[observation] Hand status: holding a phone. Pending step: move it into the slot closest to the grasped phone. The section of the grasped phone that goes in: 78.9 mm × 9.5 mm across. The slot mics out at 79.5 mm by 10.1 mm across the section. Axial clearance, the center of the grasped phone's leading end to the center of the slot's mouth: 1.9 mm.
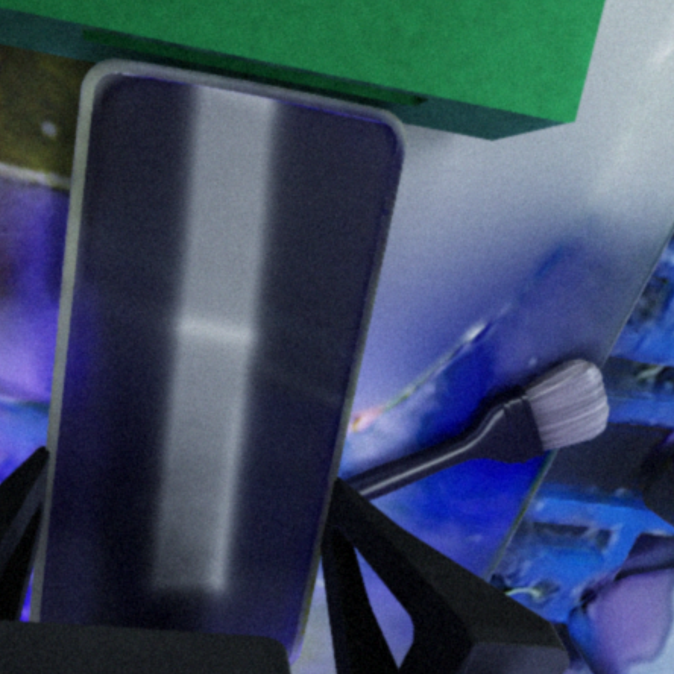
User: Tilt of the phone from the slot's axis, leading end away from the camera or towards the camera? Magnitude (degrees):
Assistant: towards, 3°
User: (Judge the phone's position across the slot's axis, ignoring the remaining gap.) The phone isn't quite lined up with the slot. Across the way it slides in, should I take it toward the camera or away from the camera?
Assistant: toward
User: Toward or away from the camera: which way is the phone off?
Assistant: Away from the camera
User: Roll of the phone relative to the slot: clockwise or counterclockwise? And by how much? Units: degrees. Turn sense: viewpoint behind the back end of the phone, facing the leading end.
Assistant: clockwise, 1°
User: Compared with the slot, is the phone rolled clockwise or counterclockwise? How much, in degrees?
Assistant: clockwise, 1°
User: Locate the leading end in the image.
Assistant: [254, 84]
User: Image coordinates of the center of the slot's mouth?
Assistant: [258, 69]
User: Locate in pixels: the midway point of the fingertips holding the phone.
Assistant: [191, 479]
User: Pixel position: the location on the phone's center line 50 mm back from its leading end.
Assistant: [221, 291]
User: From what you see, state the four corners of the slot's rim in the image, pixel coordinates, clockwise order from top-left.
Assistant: [79, 27], [430, 99], [413, 106], [83, 40]
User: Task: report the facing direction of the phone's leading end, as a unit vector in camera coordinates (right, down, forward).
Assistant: [0.16, -0.96, -0.24]
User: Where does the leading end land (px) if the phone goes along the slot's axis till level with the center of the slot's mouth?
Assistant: [255, 76]
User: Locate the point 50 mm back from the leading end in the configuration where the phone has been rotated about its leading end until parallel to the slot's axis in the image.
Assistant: [221, 292]
